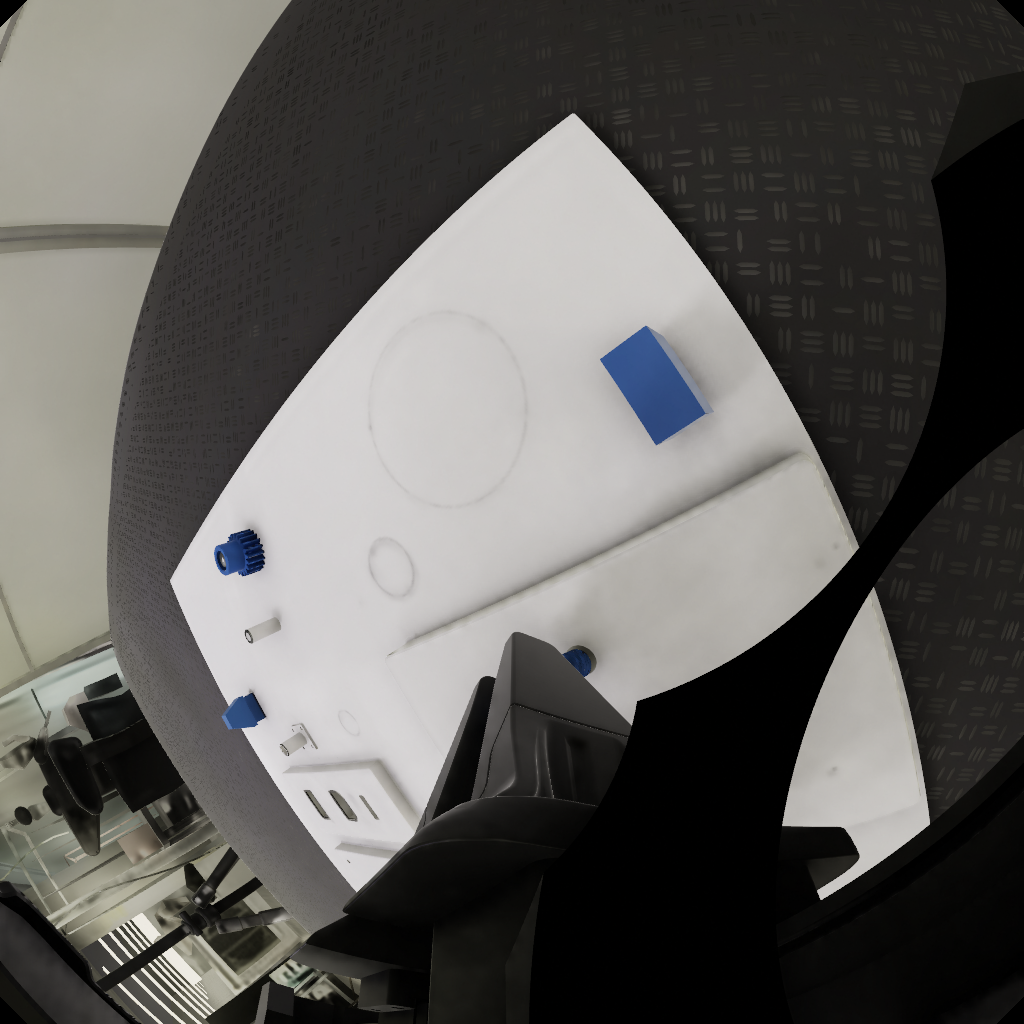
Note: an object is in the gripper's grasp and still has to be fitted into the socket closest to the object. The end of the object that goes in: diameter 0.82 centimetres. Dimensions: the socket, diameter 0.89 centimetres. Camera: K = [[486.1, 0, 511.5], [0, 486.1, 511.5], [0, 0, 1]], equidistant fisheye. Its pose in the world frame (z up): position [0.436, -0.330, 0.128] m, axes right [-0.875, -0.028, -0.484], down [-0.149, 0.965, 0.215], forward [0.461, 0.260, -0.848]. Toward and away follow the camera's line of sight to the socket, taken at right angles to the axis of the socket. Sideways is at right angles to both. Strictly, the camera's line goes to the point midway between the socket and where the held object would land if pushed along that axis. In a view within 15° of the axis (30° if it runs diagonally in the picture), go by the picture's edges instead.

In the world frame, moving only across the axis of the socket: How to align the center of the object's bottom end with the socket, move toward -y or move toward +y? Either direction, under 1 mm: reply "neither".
neither
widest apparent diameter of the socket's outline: 33 px
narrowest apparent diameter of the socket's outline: 26 px
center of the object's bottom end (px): [578, 663]

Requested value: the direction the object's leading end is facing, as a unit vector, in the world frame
[-0.16, 0.21, -0.96]

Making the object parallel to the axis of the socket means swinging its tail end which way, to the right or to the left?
right
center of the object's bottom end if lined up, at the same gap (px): [578, 663]
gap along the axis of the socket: 1.7 mm

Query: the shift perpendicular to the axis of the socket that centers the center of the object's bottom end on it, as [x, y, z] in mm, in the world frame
[0.0, -0.1, 0.0]
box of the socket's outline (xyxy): [565, 646, 596, 674]
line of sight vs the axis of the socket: 37°
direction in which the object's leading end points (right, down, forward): [0.60, 0.02, 0.80]
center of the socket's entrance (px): [580, 660]
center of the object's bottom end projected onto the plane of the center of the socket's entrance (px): [580, 660]
